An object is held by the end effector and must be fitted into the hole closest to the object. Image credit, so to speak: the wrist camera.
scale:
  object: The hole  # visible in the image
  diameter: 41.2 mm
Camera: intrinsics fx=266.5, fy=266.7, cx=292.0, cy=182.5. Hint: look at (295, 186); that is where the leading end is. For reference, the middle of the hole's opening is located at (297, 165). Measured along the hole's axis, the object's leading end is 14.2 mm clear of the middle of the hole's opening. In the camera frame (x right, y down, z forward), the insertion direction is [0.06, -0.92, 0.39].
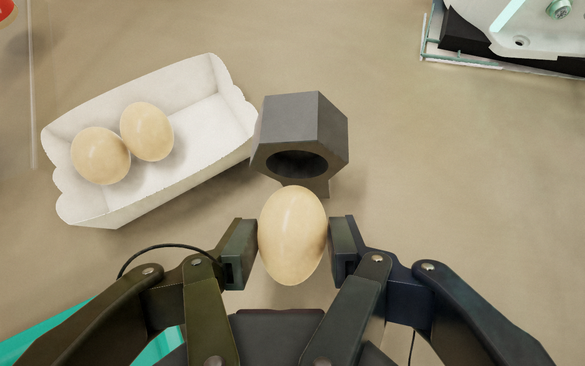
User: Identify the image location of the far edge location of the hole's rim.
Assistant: (296, 178)
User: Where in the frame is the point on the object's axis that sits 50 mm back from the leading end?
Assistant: (289, 267)
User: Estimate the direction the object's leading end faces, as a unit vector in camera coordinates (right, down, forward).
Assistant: [0.08, -0.96, 0.26]
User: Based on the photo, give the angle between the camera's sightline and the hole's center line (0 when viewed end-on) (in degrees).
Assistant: 63°
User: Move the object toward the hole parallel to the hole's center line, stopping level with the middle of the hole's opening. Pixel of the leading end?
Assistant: (297, 166)
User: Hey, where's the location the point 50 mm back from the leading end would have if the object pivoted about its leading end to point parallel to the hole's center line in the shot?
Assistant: (291, 267)
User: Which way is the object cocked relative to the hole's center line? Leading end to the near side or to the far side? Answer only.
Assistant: near side
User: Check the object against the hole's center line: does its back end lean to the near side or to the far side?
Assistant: far side
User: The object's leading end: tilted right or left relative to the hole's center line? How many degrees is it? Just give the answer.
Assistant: right, 1°
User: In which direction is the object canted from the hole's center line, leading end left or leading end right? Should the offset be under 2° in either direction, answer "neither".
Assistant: neither
